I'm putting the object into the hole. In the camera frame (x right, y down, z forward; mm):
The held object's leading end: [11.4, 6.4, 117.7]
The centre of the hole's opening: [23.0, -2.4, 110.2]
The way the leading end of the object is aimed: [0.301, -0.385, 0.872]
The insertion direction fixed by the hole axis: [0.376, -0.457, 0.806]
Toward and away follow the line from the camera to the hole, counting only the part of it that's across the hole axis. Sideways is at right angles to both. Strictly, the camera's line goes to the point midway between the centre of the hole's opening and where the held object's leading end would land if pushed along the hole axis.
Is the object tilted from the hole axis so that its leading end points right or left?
Left
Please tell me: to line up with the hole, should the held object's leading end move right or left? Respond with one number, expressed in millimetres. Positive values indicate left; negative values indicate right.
-7.0
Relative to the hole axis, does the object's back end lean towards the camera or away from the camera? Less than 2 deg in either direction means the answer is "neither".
Towards
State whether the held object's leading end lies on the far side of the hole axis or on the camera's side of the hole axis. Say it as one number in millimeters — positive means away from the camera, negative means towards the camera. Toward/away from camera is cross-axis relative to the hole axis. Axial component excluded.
+14.6
